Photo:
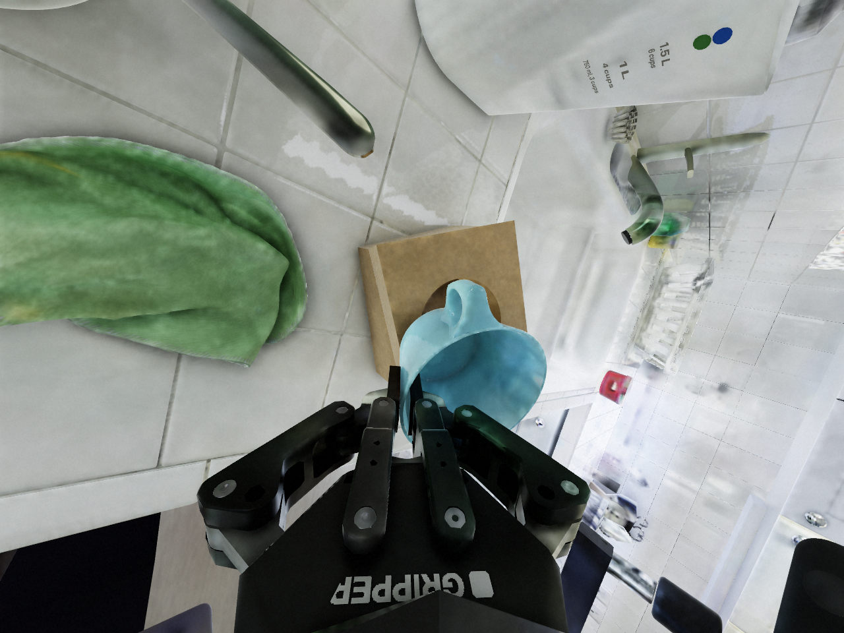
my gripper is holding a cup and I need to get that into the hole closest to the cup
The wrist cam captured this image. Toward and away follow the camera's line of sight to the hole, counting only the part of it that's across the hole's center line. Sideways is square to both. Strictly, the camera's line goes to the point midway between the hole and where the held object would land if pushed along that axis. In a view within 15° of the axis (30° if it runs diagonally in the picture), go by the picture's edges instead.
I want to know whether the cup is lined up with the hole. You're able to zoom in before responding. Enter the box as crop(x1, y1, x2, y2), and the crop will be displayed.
crop(330, 220, 580, 470)
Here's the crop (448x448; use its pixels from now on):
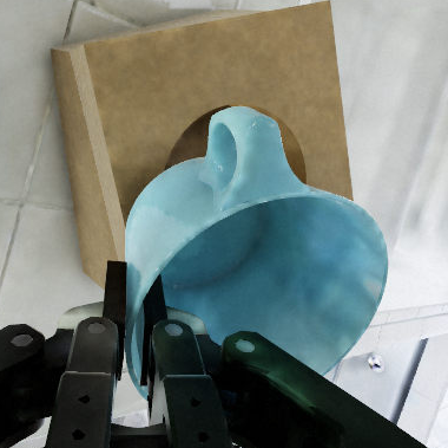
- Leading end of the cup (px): [196, 222]
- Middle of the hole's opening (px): [238, 187]
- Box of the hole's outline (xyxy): [161, 104, 306, 268]
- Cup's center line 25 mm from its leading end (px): [218, 255]
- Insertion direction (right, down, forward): [-0.36, -0.14, 0.92]
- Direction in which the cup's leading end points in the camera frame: [-0.31, -0.44, 0.84]
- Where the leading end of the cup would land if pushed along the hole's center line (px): [187, 217]
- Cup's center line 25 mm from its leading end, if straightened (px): [222, 237]

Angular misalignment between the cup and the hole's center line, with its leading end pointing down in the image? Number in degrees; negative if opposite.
-17

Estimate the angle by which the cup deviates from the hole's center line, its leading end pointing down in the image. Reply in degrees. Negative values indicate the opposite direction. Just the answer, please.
-17

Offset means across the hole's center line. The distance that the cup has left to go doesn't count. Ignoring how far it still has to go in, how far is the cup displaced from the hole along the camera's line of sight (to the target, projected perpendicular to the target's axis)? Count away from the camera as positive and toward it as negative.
-19.1 mm

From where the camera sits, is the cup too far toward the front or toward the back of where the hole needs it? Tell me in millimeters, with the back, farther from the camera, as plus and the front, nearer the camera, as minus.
-19.1 mm
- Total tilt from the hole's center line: 18 degrees
